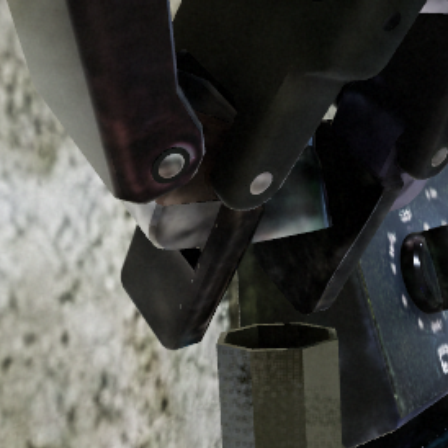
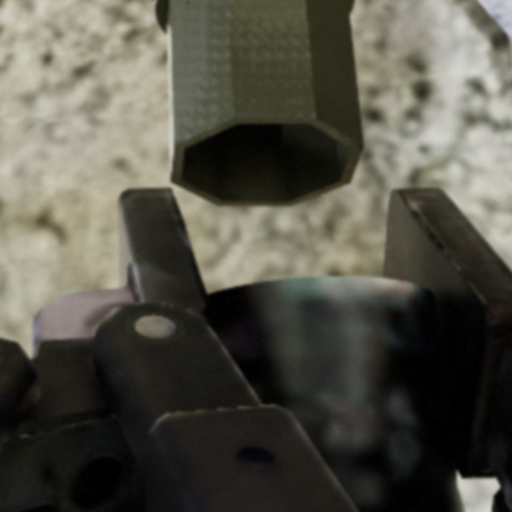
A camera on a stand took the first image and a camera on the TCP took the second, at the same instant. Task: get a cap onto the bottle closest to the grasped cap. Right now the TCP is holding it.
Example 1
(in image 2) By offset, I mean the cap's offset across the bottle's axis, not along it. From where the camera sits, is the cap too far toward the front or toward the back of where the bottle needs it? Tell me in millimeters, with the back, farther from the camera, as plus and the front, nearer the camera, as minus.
+1 mm
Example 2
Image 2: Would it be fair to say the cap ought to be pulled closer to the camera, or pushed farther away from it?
pulled
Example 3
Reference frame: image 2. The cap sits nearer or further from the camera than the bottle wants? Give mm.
Further, 1 mm.
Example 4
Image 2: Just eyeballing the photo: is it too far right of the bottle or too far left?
It's too far right.
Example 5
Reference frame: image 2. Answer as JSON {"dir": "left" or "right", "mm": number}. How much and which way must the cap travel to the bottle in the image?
{"dir": "left", "mm": 4}
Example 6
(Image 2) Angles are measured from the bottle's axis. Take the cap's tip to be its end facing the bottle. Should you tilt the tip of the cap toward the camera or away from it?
away
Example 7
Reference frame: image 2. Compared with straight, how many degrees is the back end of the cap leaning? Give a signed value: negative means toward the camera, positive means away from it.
+9°
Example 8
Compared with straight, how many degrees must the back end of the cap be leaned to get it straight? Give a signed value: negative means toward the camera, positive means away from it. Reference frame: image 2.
-9°
